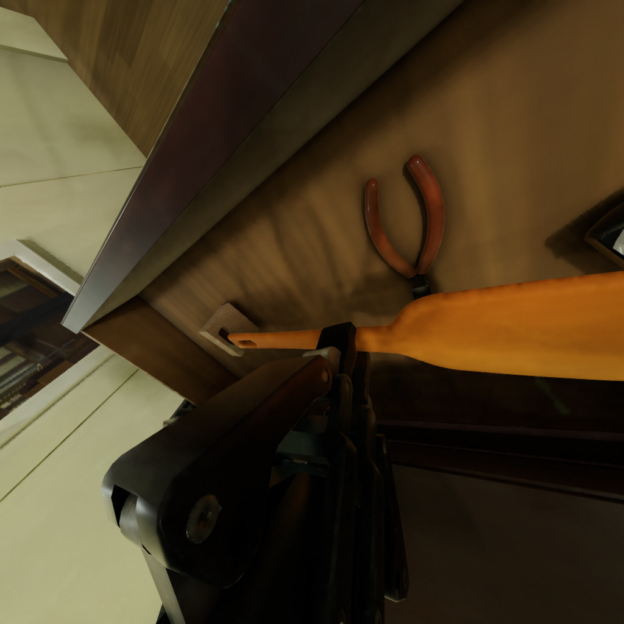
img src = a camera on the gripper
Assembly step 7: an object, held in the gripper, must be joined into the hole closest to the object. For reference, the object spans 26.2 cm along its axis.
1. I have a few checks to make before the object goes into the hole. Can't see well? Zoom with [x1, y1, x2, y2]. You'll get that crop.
[200, 270, 310, 380]
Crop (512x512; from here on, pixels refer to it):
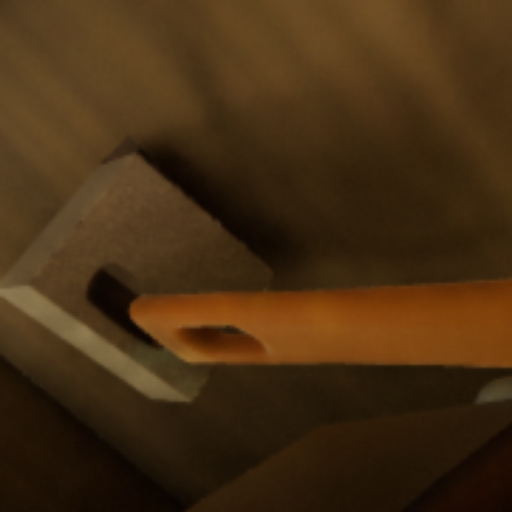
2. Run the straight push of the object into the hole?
Not yet. Swing the object's rear end 4° nearer to the camera, pivoting on its leading end. Move the object 0.6 cm toward the top of the picture and 0.5 cm further from the camera. Then push it straight in.
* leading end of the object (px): [163, 330]
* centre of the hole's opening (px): [135, 307]
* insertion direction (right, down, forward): [-0.72, 0.11, 0.68]
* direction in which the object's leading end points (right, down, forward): [-0.77, 0.09, 0.64]
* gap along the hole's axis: 2.6 cm
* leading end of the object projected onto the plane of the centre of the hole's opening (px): [117, 332]
